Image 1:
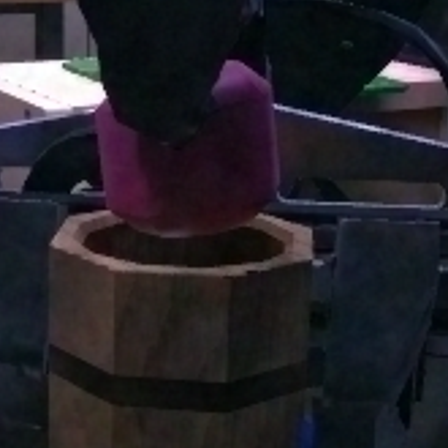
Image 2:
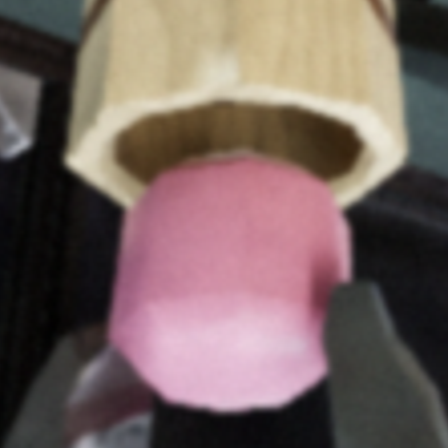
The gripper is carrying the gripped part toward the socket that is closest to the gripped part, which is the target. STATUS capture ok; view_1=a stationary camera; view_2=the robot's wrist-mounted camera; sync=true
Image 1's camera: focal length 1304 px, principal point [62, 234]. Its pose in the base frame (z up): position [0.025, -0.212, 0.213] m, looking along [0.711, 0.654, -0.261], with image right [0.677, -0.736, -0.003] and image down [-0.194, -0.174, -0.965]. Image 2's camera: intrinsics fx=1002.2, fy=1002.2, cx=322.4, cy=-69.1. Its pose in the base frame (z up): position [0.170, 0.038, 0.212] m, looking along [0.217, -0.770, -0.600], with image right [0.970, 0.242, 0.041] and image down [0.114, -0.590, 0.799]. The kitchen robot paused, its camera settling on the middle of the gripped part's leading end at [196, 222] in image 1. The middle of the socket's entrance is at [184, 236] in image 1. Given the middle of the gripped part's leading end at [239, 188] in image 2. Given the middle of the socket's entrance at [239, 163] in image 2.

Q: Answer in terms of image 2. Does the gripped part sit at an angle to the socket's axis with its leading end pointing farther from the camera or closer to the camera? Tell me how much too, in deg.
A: 6.8° farther

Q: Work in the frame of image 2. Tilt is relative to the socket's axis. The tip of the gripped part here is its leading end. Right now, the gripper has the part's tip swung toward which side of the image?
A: Right

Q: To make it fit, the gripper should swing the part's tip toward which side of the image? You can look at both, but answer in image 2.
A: Left

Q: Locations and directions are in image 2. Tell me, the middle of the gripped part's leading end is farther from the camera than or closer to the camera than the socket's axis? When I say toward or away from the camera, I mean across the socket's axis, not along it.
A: Farther
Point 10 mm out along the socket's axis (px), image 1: [186, 177]
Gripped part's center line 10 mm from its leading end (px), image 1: [190, 162]
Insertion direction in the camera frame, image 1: [0.00, 0.97, 0.26]
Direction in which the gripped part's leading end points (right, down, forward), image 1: [0.12, 0.97, 0.23]
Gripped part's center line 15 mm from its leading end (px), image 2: [234, 298]
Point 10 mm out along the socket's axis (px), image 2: [238, 236]
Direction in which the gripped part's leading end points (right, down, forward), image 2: [-0.01, -0.72, 0.69]
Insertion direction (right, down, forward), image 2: [-0.04, -0.80, 0.60]
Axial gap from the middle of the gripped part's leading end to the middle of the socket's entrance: 2.7 mm
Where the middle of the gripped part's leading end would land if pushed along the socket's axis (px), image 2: [239, 169]
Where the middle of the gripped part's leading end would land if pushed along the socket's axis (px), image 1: [196, 238]
